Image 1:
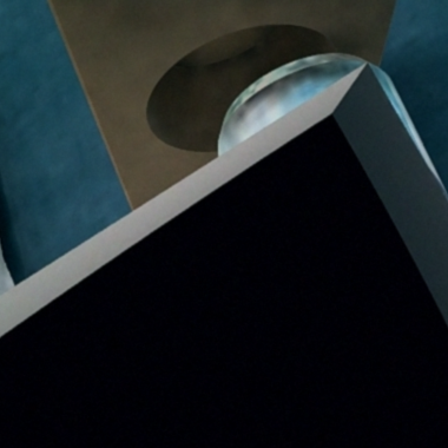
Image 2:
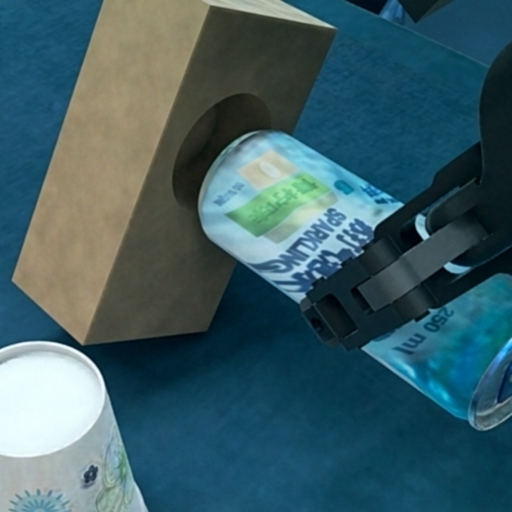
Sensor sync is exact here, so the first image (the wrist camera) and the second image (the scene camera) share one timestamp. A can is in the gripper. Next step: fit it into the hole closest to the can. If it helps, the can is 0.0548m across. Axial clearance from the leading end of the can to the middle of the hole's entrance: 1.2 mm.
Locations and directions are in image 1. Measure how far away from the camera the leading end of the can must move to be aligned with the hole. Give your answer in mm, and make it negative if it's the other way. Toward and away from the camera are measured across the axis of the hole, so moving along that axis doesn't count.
-15
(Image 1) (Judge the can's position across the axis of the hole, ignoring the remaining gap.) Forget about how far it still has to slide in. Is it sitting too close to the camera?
No
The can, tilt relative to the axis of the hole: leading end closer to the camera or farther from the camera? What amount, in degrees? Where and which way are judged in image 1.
0.8 degrees closer
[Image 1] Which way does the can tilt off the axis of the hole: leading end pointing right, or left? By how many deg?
1.3 degrees left
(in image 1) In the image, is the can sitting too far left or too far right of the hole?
Right
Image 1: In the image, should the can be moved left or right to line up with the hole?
Left
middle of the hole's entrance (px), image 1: (245, 95)
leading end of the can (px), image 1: (298, 106)
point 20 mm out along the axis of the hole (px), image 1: (270, 156)
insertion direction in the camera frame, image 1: [-0.36, -0.89, 0.27]
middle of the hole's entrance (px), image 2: (222, 155)
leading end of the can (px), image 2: (238, 181)
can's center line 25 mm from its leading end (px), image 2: (279, 208)
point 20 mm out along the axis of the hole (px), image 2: (255, 176)
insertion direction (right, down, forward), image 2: [-0.59, -0.54, 0.60]
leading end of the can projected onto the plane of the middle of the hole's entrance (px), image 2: (236, 180)
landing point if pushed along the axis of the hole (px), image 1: (297, 103)
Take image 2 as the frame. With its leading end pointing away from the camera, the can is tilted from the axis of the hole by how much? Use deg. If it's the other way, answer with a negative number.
-1.6
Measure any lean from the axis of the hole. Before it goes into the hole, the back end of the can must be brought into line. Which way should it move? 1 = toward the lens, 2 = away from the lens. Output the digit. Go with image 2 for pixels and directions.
1
